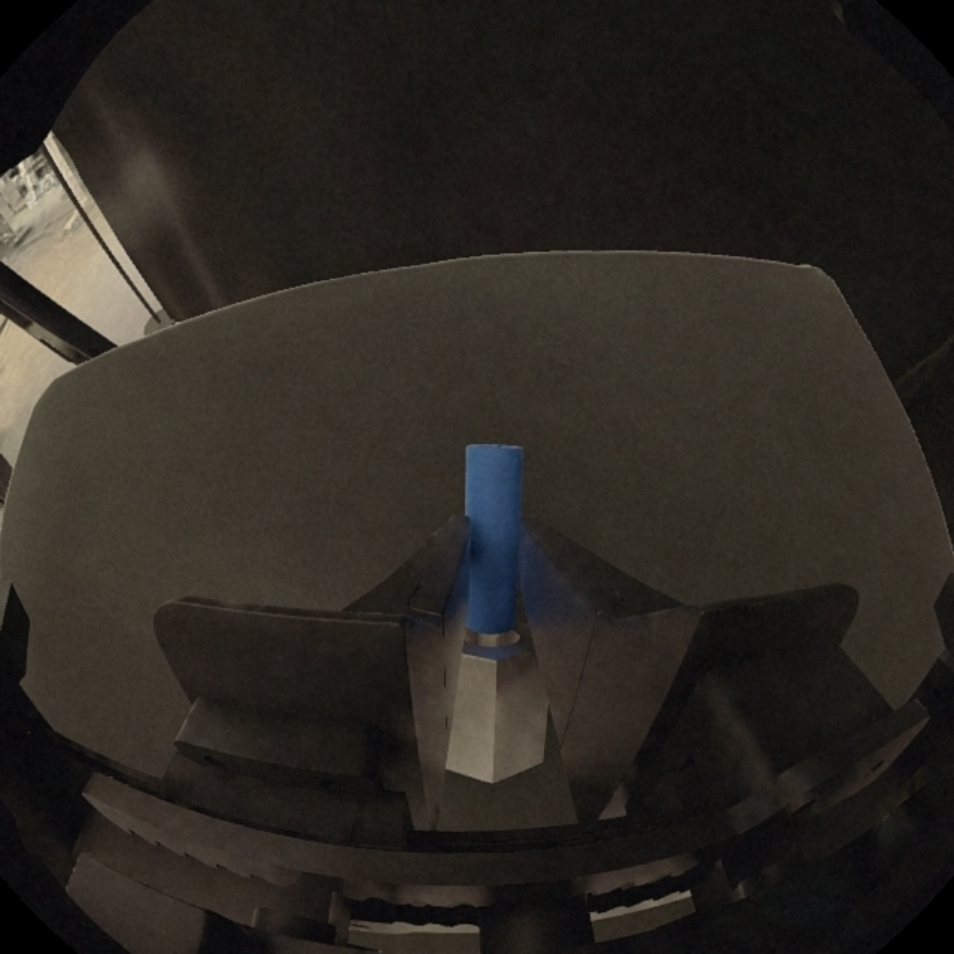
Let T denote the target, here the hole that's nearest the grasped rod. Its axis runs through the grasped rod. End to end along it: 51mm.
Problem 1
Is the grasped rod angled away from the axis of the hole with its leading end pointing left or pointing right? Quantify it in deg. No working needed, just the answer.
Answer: 0 degrees
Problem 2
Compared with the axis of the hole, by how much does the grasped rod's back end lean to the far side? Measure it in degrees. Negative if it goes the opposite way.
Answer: -9
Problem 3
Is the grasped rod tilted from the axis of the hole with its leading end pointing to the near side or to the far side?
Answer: far side
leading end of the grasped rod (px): (490, 625)
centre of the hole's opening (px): (490, 635)
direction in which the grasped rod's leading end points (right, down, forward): [-0.02, 0.99, 0.15]
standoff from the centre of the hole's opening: 3 mm
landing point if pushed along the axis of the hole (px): (490, 635)
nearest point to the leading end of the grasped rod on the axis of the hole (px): (491, 626)
